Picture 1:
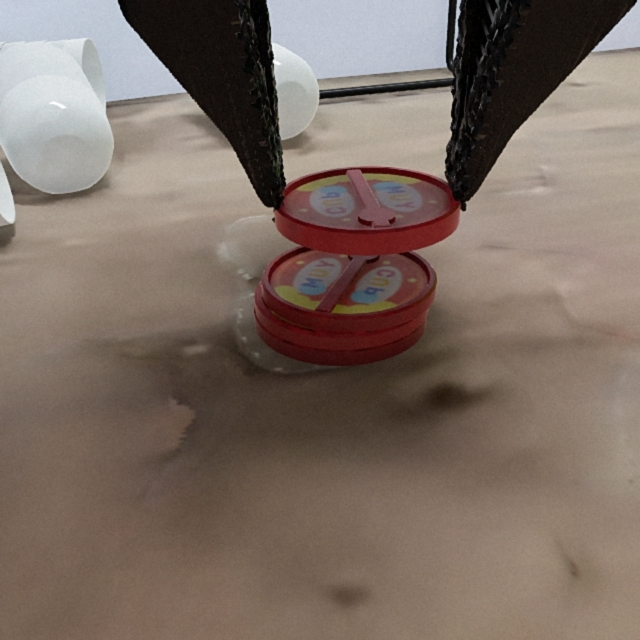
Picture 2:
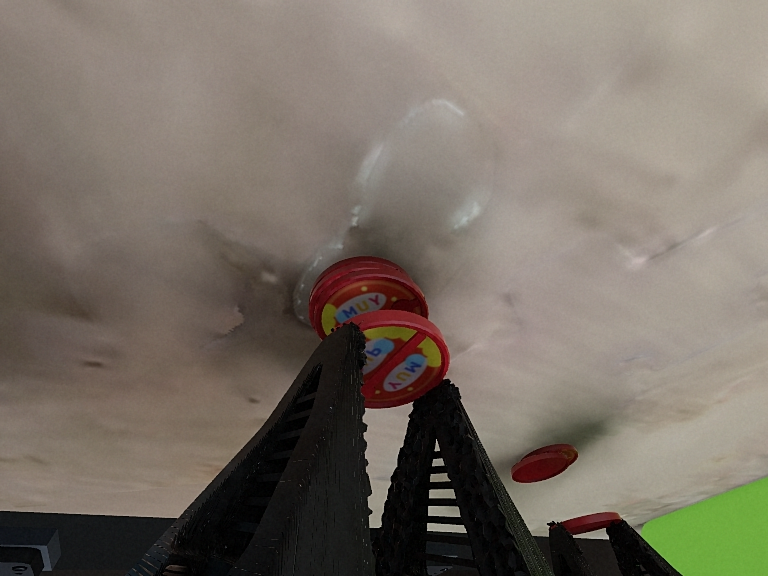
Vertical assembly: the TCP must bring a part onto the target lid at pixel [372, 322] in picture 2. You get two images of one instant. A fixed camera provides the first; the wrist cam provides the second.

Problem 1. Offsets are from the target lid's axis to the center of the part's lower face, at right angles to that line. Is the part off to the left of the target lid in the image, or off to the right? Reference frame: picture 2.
It's off to the right.

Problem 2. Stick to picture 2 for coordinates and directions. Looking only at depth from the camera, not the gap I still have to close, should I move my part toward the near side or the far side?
Toward the near side.
